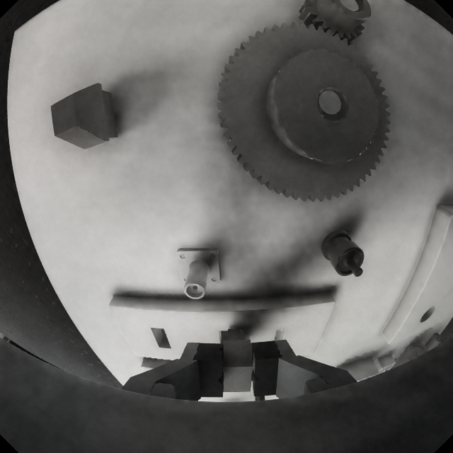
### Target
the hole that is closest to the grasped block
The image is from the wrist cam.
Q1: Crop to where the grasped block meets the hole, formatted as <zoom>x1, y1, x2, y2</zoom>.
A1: <zoom>170, 310, 280, 420</zoom>
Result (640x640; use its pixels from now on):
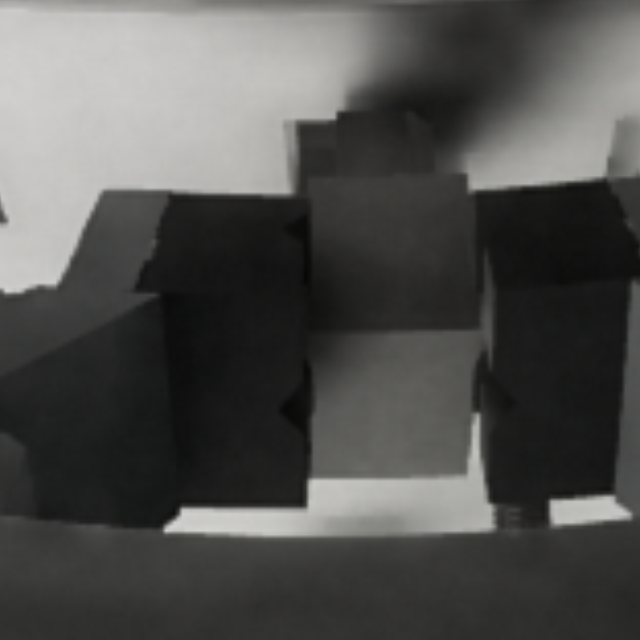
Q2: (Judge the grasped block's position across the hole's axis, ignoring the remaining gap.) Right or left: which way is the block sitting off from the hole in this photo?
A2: right
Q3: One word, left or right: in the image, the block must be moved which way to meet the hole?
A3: left
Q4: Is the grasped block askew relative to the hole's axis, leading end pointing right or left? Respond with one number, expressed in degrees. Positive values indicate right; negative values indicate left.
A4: 0
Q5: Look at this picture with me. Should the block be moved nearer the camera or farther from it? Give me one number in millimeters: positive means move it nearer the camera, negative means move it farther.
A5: -4 mm
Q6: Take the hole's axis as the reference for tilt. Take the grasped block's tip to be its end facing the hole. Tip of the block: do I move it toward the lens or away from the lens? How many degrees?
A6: Toward the lens, 9°
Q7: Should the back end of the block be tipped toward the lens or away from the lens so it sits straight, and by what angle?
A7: Away from the lens, 9°
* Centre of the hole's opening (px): [343, 181]
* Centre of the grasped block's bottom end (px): [383, 176]
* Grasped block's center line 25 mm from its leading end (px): [390, 403]
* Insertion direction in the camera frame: [0.00, -0.41, 0.91]
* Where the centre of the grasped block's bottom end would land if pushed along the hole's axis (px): [383, 156]
